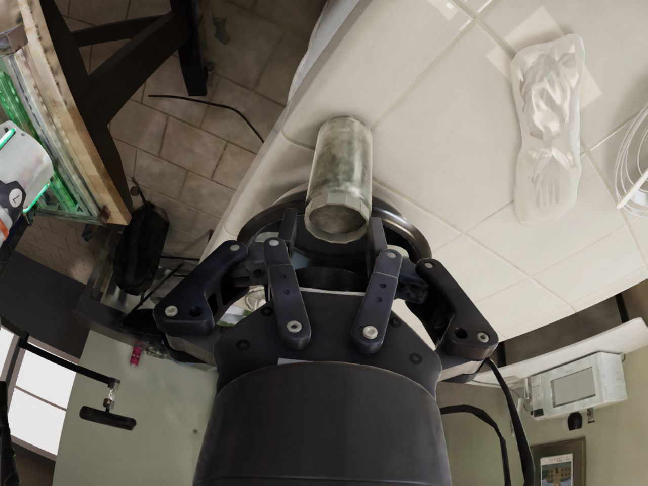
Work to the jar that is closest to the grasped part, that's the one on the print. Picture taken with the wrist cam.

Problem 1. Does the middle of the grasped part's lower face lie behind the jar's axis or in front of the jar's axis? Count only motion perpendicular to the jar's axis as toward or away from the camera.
behind

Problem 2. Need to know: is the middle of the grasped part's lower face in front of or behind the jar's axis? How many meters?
0.003 m behind

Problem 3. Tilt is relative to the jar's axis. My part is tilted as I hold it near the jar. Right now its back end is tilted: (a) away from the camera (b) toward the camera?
a

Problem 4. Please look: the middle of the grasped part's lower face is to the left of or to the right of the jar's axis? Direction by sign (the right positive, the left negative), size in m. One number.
-0.002

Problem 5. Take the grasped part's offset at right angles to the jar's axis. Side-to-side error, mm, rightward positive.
-2 mm

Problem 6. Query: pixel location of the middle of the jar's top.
(336, 224)

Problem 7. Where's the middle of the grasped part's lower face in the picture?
(327, 282)

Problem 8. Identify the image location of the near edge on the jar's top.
(338, 202)

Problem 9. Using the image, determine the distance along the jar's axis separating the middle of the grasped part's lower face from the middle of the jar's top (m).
0.037

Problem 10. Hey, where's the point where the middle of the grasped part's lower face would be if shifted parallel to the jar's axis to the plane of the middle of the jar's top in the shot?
(333, 227)

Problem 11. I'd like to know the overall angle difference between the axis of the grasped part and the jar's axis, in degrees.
9
